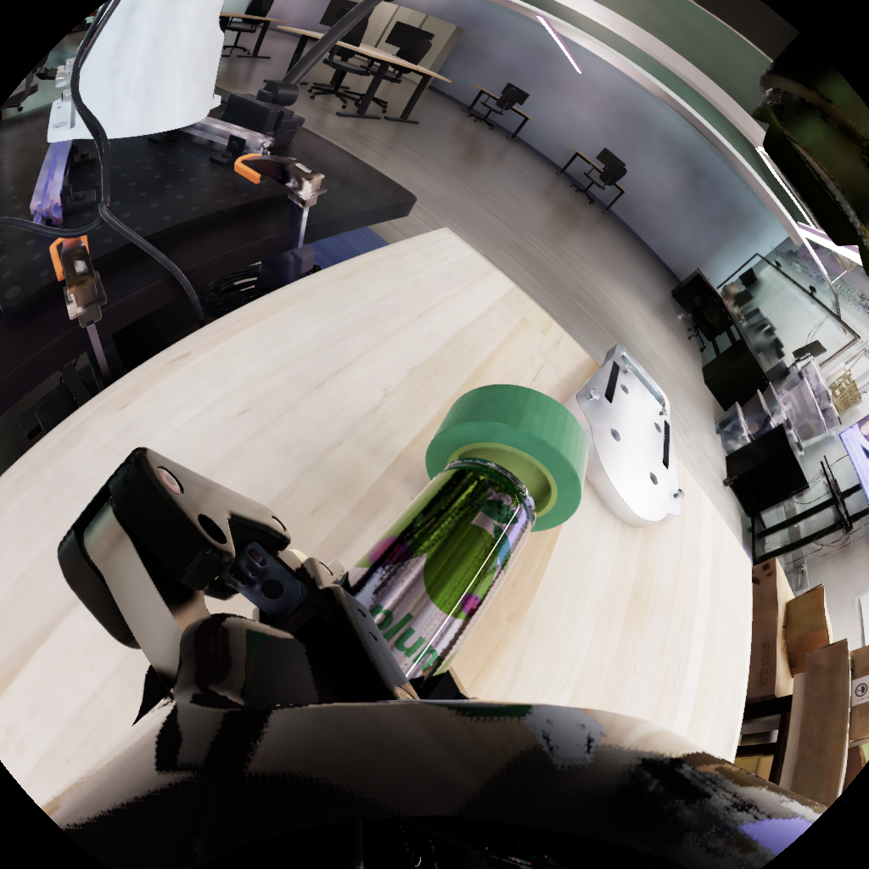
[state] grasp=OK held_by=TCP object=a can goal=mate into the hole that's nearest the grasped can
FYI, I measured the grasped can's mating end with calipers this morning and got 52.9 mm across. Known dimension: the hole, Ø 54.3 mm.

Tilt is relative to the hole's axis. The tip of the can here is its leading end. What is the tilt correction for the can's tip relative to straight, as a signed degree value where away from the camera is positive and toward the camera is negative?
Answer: -5°
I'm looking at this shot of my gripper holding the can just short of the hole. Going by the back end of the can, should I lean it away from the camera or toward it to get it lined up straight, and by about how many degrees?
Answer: Away from the camera, 5°
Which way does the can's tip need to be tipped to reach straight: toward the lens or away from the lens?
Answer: Toward the lens, by 5°.
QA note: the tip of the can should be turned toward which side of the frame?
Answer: Left
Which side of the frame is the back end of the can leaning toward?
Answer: Left
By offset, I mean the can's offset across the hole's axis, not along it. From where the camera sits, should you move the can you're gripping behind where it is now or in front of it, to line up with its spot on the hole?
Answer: Behind
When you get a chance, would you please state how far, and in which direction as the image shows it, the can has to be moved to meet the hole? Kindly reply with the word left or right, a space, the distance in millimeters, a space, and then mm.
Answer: right 3.5 mm
